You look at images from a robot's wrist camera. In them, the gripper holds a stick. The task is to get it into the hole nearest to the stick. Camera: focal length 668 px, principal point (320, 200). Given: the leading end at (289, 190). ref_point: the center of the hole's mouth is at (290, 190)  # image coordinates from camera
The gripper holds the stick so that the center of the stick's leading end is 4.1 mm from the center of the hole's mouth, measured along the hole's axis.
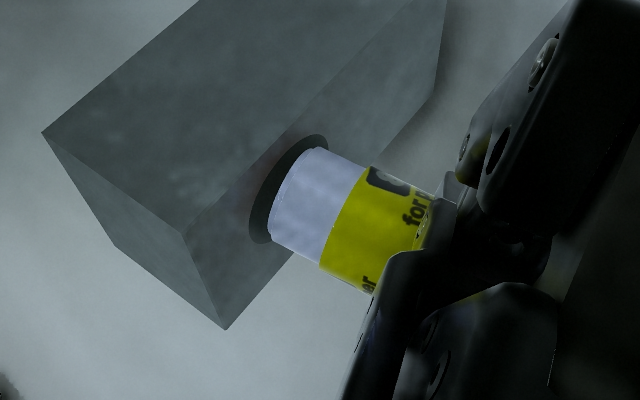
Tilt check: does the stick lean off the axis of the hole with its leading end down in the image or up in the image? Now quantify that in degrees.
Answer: Down, 6 deg
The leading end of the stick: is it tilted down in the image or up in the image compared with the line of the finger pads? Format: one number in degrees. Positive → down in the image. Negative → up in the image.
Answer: 0
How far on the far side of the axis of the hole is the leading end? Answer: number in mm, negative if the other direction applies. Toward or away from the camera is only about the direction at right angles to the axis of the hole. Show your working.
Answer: Leading end at (289, 190), hole at (290, 190)
Gap along the axis ≈ 4.1 mm
Pushed straight in, it lands at (277, 182)
Its miss has a component of 14.9 px closer to the camera
Scale that way ≈ 1.53 px/mm
Offset = 14.9 / 1.53 = 9.7 mm
Final answer: -9.7
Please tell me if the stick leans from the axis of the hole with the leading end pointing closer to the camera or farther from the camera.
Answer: Closer
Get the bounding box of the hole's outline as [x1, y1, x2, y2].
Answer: [248, 134, 328, 243]
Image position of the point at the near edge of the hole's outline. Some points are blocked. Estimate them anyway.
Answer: (267, 175)
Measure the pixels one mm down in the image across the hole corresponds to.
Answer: 3.7
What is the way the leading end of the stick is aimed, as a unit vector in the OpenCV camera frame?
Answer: [-0.88, -0.44, 0.17]
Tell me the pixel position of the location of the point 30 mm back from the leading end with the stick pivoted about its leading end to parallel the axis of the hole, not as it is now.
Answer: (387, 252)
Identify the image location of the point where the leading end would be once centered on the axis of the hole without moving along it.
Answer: (302, 197)
